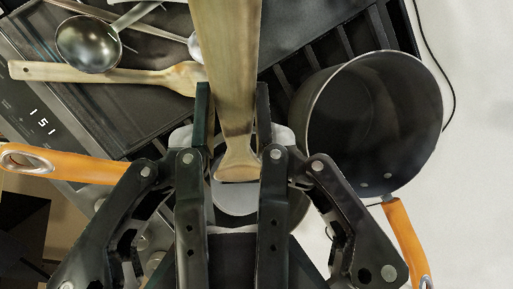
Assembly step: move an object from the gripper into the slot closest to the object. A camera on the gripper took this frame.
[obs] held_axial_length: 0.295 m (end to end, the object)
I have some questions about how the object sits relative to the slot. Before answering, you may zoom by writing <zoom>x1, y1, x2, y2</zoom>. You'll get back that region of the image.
<zoom>200, 90, 340, 230</zoom>
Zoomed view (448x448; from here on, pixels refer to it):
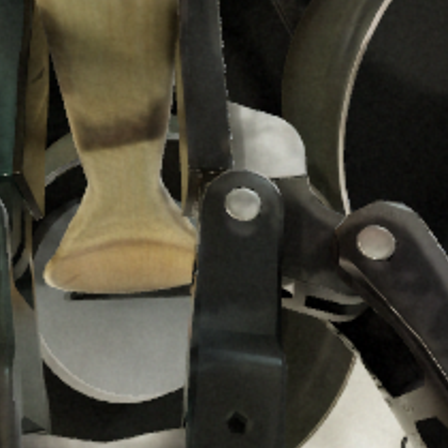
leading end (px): [133, 287]
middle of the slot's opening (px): [136, 287]
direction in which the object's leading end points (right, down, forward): [-0.04, 0.37, 0.93]

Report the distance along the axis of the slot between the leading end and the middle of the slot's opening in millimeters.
Unclear at this size: probably 0 to 31 mm. A closer look would settle it.
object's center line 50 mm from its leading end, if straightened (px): [156, 257]
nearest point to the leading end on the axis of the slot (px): [141, 281]
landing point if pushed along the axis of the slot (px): [128, 293]

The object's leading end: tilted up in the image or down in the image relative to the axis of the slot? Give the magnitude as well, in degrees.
down, 0.6°

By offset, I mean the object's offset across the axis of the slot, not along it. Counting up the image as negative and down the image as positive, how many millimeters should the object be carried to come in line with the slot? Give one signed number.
-2.6 mm

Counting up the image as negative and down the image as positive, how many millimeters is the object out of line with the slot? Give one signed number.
+2.6 mm

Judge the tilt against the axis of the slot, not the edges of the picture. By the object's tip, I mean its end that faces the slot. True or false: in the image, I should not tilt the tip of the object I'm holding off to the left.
False
